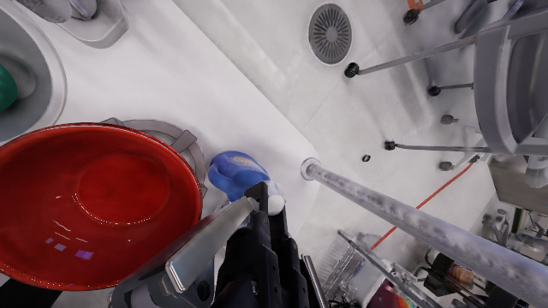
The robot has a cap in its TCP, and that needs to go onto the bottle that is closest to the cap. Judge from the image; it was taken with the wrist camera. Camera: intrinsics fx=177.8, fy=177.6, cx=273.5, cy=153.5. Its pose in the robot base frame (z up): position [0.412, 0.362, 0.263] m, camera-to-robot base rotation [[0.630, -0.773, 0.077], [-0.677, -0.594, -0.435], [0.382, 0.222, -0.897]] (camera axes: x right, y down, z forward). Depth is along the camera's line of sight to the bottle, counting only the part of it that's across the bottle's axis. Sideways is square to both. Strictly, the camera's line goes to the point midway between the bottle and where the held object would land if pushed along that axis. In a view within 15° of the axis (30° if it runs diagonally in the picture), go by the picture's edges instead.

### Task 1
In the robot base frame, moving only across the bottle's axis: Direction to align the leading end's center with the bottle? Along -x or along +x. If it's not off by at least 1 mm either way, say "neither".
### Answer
-x
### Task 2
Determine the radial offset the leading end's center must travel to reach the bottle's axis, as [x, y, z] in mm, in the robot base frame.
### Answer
[-10.6, 0.2, 0.0]
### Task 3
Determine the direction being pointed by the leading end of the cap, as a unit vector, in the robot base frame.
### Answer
[0.03, 0.02, -1.00]
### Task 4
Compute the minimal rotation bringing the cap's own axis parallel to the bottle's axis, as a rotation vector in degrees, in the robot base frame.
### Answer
[-1, 1, 0]
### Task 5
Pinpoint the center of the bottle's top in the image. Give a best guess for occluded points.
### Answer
(253, 195)
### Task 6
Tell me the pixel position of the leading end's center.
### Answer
(264, 192)
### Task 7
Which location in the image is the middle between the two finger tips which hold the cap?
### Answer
(265, 196)
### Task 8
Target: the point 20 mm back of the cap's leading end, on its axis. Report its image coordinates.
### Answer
(272, 203)
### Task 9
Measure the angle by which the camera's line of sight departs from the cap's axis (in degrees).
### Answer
34°
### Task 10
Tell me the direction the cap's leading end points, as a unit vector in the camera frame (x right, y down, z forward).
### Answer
[-0.38, -0.25, 0.89]
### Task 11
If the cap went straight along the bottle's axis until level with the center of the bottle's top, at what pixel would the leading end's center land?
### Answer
(260, 186)
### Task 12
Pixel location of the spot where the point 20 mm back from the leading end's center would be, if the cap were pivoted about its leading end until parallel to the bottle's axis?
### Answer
(272, 202)
